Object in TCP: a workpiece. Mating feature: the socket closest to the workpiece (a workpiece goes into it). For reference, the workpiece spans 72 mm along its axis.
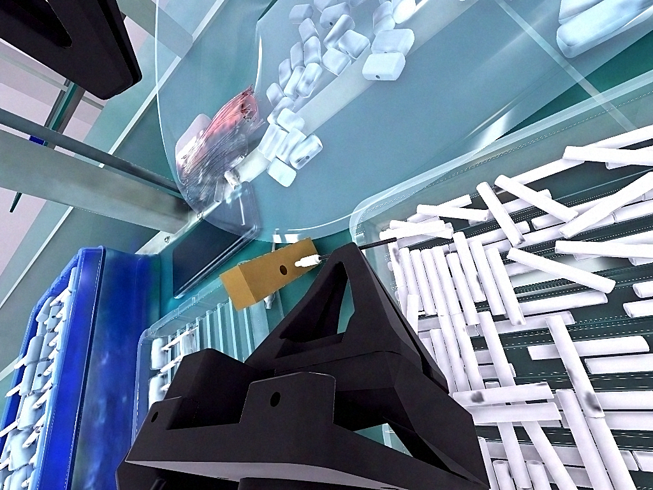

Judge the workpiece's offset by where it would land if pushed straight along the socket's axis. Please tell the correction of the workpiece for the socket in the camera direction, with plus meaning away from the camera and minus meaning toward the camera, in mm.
-5.9 mm

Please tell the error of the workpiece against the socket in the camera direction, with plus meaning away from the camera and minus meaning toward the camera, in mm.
+5.9 mm

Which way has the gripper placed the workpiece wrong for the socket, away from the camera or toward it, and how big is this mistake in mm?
Away from the camera, 5.9 mm.

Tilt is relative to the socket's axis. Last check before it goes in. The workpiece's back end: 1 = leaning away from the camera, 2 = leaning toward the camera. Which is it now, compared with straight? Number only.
2

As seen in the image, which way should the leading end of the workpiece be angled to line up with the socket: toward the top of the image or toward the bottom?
bottom

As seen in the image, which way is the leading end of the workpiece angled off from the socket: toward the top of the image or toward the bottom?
top

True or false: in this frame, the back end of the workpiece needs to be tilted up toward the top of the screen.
True
